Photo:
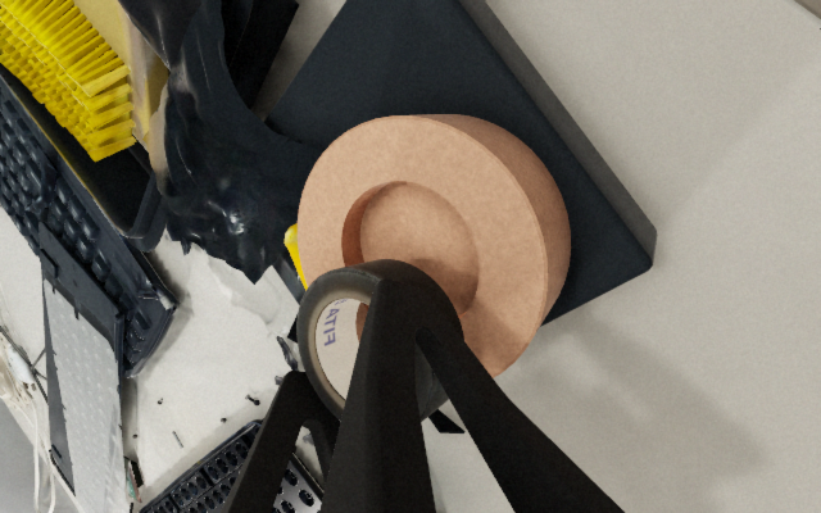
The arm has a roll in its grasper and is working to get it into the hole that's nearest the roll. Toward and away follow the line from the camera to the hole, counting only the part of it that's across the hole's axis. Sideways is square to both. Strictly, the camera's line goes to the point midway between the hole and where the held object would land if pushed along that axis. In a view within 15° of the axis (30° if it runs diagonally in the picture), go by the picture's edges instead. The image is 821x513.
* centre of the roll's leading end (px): (393, 340)
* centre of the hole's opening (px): (403, 264)
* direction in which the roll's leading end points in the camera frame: [0.57, -0.17, 0.81]
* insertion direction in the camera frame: [0.49, -0.28, 0.82]
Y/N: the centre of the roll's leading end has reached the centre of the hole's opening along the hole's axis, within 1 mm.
no
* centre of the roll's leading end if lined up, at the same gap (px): (385, 274)
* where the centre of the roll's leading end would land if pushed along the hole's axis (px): (410, 326)
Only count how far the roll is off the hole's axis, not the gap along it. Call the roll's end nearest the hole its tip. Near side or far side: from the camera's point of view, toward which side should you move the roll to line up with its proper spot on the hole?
Near side
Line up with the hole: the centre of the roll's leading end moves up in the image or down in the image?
up
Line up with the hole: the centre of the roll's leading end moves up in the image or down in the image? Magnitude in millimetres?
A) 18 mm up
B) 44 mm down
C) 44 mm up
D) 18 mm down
A
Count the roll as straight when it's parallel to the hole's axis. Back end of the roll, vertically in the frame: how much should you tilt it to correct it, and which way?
8°, down
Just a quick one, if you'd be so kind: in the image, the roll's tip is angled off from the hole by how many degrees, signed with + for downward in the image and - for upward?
+8°
